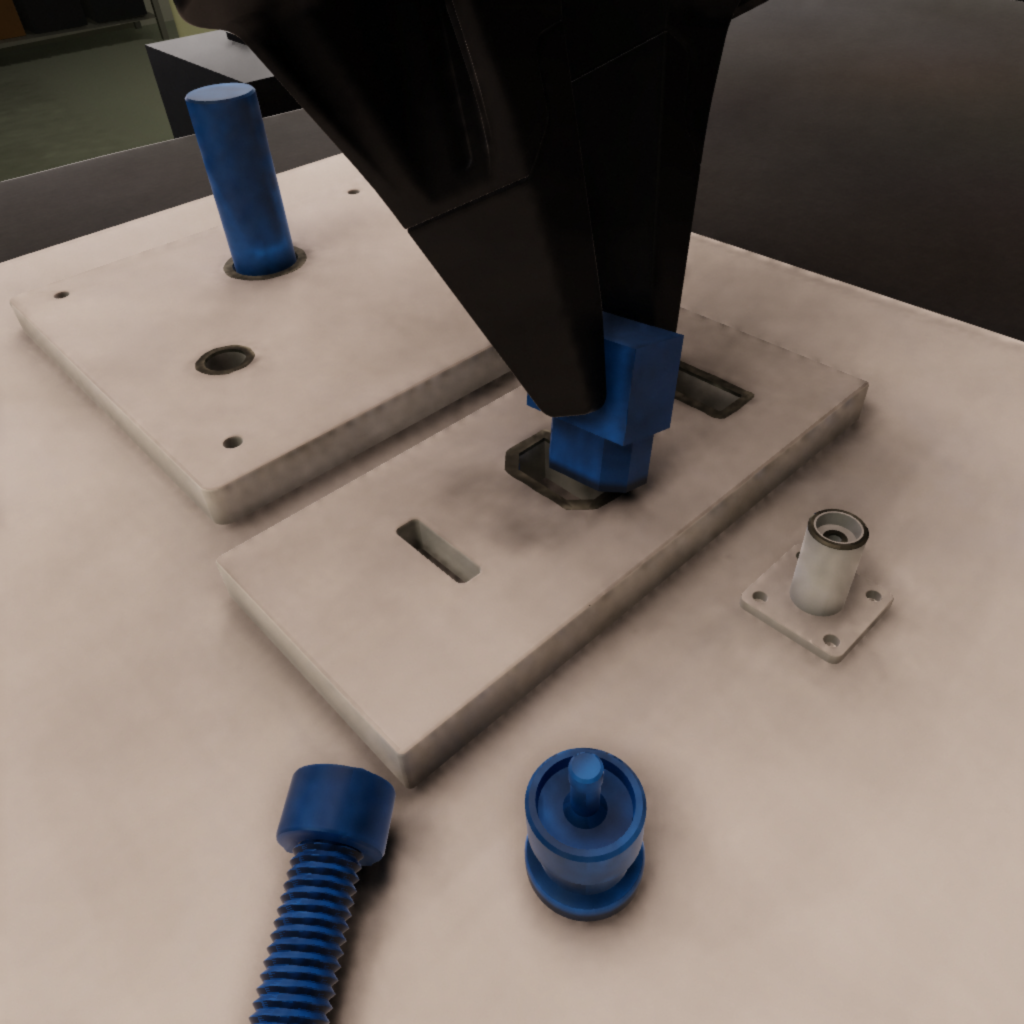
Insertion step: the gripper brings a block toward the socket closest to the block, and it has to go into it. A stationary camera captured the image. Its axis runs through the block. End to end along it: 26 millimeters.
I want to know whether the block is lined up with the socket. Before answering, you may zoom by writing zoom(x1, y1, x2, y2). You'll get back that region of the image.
zoom(420, 270, 740, 590)
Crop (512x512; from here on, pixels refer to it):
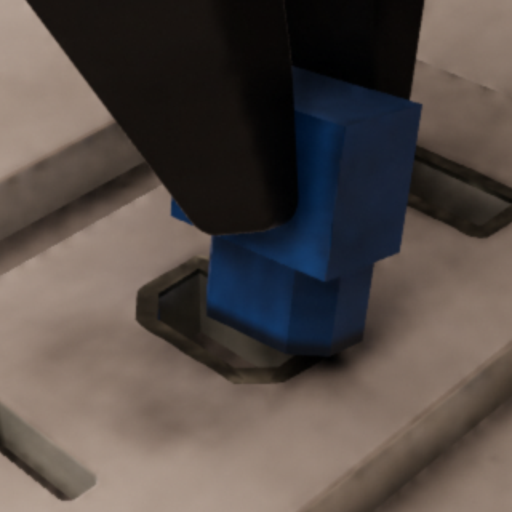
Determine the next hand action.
Tilt the block's top 5° left and 13° toward the camera, pivoting on its bottom. Shift the block 5.0 mm left and 3.0 mm away from the camera. Then push it straight in.
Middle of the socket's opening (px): [226, 322]
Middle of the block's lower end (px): [272, 323]
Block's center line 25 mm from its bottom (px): [298, 93]
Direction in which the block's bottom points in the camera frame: [-0.05, 0.87, 0.49]
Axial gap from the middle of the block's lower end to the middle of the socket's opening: 2.3 mm
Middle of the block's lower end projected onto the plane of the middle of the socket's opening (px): [272, 339]
